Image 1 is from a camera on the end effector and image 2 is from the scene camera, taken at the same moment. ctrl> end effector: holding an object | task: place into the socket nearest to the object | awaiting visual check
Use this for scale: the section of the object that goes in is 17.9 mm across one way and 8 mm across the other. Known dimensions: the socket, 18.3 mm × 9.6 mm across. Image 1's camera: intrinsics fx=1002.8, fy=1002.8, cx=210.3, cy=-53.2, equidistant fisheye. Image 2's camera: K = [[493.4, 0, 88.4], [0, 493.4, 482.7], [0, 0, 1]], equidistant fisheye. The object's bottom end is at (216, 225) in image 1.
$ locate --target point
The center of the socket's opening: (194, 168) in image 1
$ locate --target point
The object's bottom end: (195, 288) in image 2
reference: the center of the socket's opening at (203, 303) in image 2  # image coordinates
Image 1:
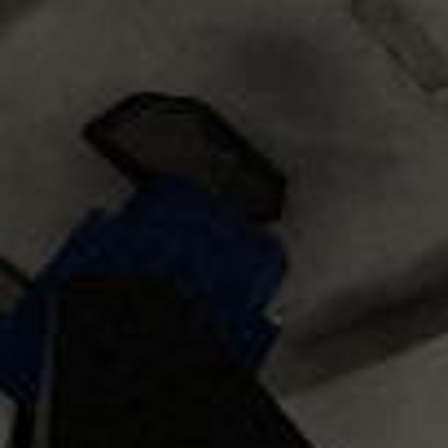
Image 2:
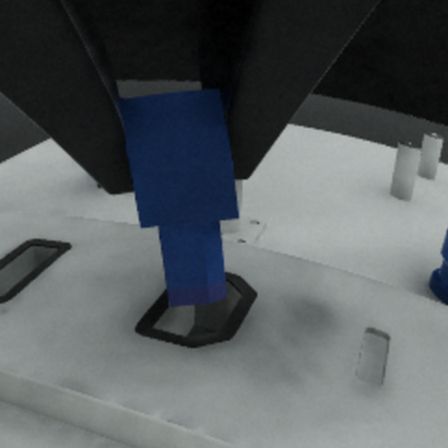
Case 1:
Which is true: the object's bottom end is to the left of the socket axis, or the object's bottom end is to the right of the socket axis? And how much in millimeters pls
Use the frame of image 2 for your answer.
Left, 1.3 mm
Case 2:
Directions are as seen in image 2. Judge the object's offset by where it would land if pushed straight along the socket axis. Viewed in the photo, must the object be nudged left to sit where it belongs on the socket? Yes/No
No
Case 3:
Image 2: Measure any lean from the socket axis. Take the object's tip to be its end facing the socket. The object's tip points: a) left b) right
b
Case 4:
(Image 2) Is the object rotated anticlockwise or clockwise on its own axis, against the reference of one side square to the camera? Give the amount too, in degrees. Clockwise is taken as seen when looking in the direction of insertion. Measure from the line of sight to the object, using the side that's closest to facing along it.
Anticlockwise, 2 deg
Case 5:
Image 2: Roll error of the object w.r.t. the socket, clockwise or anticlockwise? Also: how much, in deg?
Anticlockwise, 24 deg
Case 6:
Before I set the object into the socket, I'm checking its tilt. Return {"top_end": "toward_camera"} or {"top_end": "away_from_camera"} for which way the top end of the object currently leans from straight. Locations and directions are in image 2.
{"top_end": "away_from_camera"}
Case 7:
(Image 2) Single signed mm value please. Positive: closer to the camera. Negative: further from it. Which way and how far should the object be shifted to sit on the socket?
-4.1
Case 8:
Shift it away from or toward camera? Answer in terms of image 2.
Away
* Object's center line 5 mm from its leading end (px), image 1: (195, 257)
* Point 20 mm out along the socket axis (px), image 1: (166, 313)
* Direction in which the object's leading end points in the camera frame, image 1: [0.43, -0.45, 0.78]
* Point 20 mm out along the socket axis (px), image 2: (204, 185)
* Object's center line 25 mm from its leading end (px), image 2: (169, 118)
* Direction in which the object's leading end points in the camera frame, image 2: [0.19, 0.80, 0.57]
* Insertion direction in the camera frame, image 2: [0.12, 0.59, 0.80]
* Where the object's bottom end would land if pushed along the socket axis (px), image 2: (194, 317)
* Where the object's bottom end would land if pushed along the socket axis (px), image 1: (222, 190)
